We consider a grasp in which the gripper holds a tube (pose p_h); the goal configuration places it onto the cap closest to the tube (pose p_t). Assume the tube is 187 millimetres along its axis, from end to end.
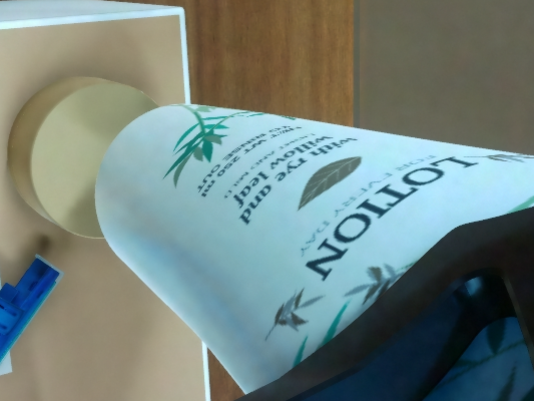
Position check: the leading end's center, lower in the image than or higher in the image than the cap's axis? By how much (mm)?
lower, 0.1 mm
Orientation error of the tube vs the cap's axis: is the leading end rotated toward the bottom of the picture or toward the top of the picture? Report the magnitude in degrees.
down, 1°
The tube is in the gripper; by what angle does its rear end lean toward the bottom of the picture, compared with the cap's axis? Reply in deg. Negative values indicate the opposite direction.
-1
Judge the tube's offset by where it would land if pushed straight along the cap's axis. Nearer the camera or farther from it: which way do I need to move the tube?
Nearer the camera.
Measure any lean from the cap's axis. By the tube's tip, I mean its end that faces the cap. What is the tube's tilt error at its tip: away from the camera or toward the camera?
The tip is off by 9° away from the camera.
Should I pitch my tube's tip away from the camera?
No.
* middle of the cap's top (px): [107, 162]
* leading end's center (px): [181, 192]
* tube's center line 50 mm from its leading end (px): [253, 220]
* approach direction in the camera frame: [-0.53, -0.20, 0.83]
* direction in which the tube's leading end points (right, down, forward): [-0.40, -0.13, 0.91]
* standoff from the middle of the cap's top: 33.3 mm
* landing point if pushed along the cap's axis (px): [130, 172]
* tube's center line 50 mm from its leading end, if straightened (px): [282, 234]
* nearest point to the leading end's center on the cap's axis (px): [156, 182]
